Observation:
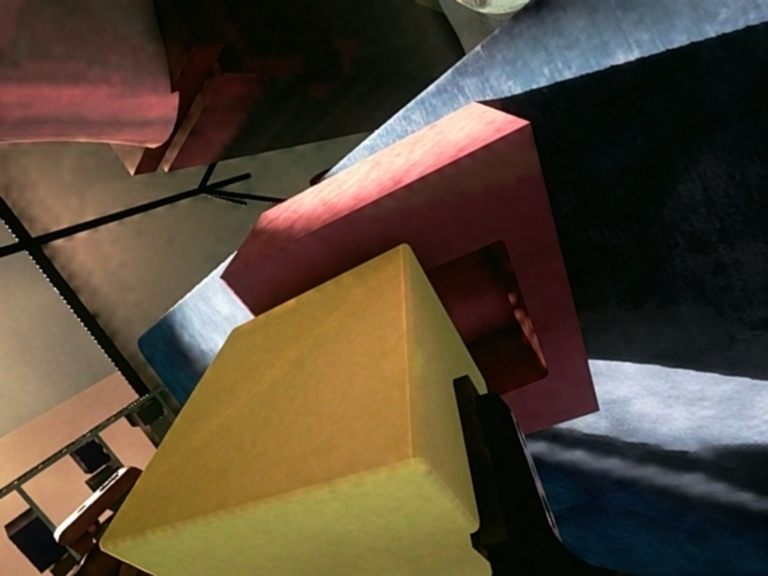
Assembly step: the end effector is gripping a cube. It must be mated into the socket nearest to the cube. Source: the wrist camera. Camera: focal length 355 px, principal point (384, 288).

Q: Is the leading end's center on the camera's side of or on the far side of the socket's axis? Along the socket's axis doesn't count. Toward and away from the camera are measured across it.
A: Camera's side
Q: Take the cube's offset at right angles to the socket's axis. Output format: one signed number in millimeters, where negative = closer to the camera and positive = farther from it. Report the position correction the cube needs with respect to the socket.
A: 4.7
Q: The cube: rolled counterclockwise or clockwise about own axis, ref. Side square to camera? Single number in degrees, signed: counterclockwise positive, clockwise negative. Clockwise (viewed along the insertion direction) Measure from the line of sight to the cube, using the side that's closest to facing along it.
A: +34
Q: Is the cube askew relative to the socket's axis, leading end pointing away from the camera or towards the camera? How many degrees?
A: 0°
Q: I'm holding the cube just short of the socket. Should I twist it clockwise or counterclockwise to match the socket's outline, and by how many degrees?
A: Clockwise, 2 degrees.
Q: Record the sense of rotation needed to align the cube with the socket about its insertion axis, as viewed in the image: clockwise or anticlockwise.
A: clockwise
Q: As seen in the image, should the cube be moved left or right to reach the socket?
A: Right
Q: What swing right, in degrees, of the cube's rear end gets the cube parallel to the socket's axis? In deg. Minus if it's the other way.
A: +3
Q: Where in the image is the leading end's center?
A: (363, 358)
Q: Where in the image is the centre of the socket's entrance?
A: (437, 354)
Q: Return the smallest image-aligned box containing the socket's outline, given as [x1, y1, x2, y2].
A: [305, 237, 550, 434]
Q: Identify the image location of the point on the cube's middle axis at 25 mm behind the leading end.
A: (359, 412)
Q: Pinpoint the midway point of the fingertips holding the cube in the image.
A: (351, 434)
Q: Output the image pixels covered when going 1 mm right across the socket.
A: 2.5
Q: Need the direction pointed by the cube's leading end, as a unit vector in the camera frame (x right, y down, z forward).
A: [0.01, -0.54, 0.84]
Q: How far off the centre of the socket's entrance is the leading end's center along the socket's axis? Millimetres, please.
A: 2.5 mm
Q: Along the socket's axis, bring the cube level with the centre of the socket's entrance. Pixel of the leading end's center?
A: (363, 353)
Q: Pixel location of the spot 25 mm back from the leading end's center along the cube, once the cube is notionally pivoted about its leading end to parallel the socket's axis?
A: (363, 412)
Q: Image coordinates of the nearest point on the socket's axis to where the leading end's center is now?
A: (438, 358)
